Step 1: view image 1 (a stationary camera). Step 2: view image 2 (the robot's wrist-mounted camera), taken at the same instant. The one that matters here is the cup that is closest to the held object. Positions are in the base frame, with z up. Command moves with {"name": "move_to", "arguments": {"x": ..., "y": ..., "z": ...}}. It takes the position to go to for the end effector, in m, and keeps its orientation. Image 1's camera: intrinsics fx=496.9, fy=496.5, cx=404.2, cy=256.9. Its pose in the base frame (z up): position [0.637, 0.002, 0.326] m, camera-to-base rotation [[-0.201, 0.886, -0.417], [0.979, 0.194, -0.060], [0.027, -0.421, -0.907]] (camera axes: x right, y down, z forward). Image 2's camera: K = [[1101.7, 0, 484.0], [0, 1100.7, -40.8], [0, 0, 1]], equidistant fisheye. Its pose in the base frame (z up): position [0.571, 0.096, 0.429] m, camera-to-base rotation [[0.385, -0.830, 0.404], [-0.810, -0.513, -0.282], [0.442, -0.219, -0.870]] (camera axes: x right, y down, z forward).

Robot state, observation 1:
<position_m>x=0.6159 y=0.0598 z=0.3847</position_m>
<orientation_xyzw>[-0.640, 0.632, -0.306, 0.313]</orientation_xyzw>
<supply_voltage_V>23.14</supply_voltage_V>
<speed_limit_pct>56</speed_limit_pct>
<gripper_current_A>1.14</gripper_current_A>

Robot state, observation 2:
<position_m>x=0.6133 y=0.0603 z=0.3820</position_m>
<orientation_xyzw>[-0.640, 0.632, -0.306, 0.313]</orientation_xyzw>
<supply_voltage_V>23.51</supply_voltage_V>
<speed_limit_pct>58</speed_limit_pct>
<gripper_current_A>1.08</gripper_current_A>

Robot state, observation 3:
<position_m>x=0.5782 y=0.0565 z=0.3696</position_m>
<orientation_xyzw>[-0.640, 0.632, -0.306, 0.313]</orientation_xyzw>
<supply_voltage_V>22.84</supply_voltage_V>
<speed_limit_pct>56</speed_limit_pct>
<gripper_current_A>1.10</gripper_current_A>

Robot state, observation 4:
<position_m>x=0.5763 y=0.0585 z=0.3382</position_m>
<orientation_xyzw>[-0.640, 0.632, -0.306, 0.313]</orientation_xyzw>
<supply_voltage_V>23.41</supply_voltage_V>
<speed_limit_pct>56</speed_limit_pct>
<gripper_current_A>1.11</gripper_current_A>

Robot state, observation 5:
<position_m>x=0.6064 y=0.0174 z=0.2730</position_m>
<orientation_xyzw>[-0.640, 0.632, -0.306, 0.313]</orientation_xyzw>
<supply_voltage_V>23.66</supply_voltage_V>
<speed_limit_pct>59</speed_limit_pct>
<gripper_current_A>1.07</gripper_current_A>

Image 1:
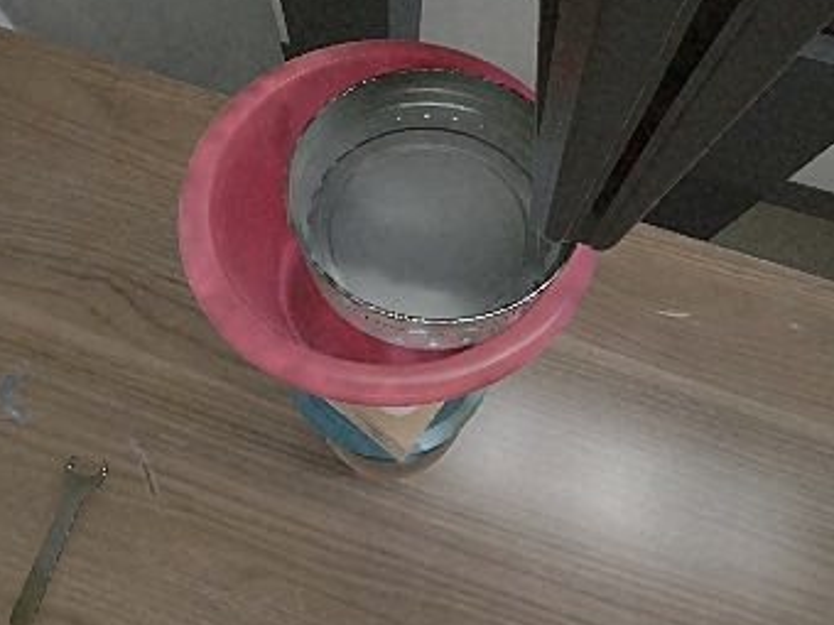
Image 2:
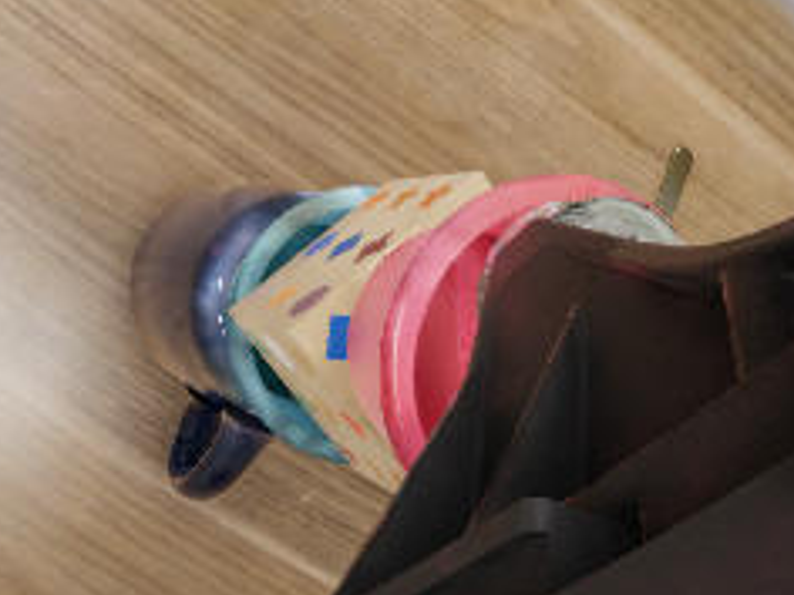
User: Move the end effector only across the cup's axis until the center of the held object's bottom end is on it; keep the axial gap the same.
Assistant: {"name": "move_to", "arguments": {"x": 0.5970, "y": 0.0097, "z": 0.2730}}
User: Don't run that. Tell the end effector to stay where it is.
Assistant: {"name": "move_to", "arguments": {"x": 0.6064, "y": 0.0174, "z": 0.2730}}
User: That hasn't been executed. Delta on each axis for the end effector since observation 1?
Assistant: x=-0.0095 y=-0.0424 z=-0.1117
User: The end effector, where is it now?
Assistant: x=0.6064 y=0.0174 z=0.2730
